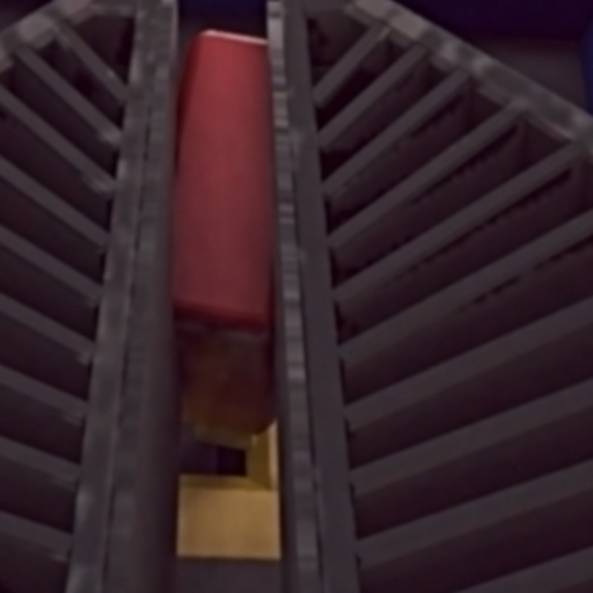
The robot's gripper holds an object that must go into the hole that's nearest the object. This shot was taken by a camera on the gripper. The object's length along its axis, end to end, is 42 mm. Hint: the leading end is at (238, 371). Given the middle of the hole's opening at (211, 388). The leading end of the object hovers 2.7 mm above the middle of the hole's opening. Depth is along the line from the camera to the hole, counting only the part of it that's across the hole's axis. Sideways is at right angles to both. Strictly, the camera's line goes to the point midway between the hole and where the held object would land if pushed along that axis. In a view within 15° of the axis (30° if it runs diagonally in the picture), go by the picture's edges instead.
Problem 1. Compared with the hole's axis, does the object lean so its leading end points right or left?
right

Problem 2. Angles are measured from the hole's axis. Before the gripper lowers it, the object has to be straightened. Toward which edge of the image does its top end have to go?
Right

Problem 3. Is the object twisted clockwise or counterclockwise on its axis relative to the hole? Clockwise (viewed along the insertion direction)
clockwise

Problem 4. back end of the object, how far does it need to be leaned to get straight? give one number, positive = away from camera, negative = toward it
+10.9°

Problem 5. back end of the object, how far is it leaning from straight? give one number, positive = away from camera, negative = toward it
-10.9°

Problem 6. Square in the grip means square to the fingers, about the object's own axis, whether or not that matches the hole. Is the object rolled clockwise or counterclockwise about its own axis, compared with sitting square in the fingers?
clockwise

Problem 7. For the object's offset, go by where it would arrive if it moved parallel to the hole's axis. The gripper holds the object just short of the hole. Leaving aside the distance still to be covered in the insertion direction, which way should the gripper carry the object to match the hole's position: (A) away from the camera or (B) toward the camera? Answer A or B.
B

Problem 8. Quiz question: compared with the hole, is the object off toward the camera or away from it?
Away from it
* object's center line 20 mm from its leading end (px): (236, 295)
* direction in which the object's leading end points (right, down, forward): [0.02, 0.39, 0.92]
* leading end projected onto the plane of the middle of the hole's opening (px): (233, 384)
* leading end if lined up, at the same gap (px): (216, 375)
